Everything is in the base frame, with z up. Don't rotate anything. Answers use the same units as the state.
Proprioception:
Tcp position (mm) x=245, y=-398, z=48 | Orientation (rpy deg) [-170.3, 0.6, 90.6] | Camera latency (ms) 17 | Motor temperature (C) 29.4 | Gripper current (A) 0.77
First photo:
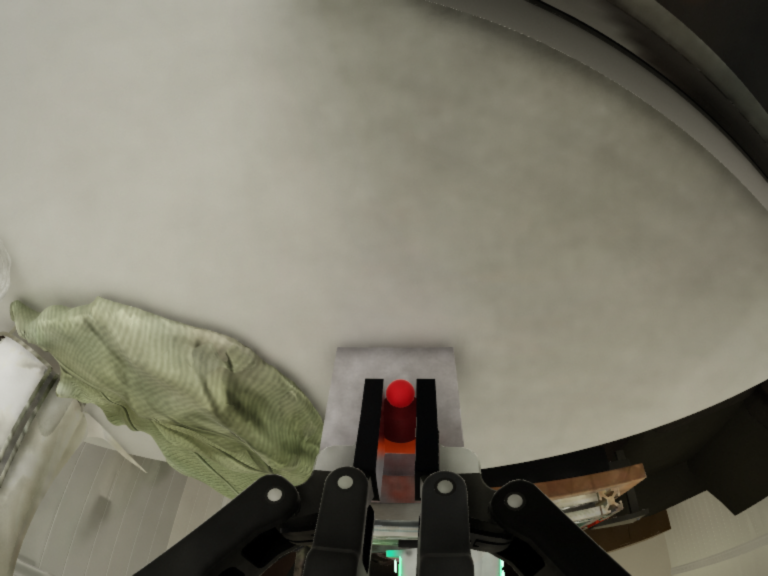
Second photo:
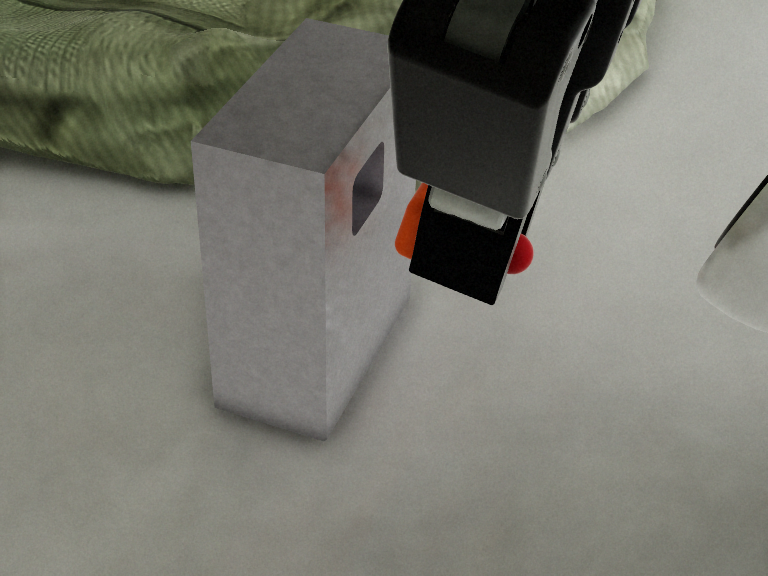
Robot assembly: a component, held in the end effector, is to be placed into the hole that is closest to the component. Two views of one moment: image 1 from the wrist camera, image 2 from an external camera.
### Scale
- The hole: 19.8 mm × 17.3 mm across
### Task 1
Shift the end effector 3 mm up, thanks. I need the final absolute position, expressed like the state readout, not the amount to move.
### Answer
x=245, y=-398, z=51
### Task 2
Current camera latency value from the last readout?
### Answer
17 ms
